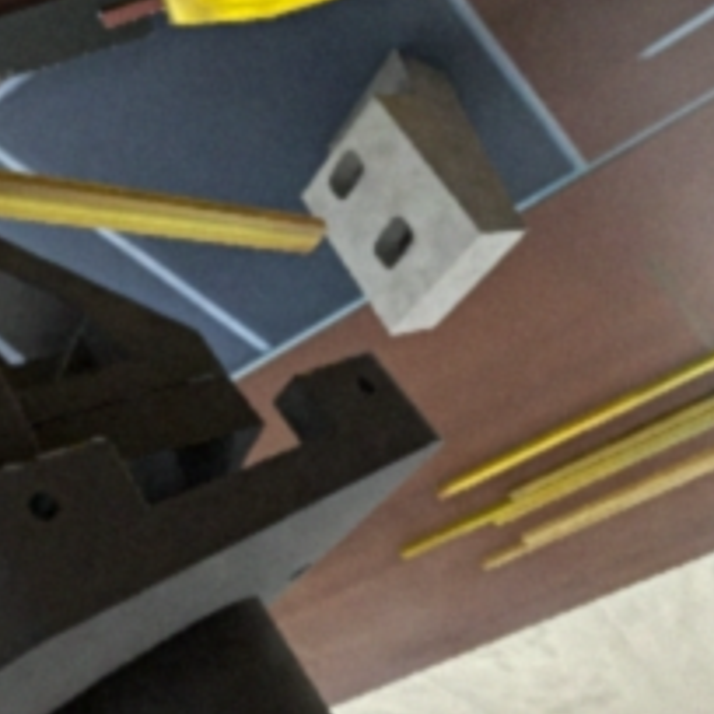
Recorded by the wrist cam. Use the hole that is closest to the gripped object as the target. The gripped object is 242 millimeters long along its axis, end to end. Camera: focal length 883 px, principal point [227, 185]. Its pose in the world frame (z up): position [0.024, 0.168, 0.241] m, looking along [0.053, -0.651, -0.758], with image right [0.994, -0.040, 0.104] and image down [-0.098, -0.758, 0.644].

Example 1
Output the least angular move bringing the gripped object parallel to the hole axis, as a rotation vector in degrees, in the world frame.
[5, 4, 6]
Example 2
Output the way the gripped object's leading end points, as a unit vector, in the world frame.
[0.80, -0.52, -0.29]
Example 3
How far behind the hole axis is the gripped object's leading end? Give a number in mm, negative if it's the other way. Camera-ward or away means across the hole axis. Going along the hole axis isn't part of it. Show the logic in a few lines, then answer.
Leading end at [314, 235], hole at [393, 242]
Gap along the axis ≈ 33.2 mm
Pushed straight in, it lands at [401, 228]
Its miss has a component of 9.3 px toward the viewer
Scale that way ≈ 2.71 px/mm
Offset = 9.3 / 2.71 = 3.4 mm
Answer: -3.4
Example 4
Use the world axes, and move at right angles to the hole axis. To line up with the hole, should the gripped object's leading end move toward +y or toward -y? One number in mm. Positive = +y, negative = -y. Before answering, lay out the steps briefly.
Move toward the bottom of the picture ≈ 3.6 mm, along [-0.02, -0.71, 0.70]
Move away from the viewer ≈ 3.4 mm, along [-0.57, -0.57, -0.59]
y: 3.6 × -0.71 + 3.4 × -0.57 = -4.5 mm
Answer: -4.5
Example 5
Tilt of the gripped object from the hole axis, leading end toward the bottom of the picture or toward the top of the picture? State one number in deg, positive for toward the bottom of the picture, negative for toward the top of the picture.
9
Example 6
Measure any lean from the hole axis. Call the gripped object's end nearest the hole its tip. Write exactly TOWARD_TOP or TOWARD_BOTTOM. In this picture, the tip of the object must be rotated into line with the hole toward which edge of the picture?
TOWARD_TOP
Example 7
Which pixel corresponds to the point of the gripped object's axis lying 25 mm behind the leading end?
[238, 225]
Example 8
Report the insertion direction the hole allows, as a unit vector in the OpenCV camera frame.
[0.79, -0.02, 0.61]
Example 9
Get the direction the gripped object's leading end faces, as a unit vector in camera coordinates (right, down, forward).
[0.79, 0.13, 0.61]
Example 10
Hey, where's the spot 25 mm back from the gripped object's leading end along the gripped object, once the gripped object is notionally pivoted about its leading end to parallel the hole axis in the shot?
[238, 241]
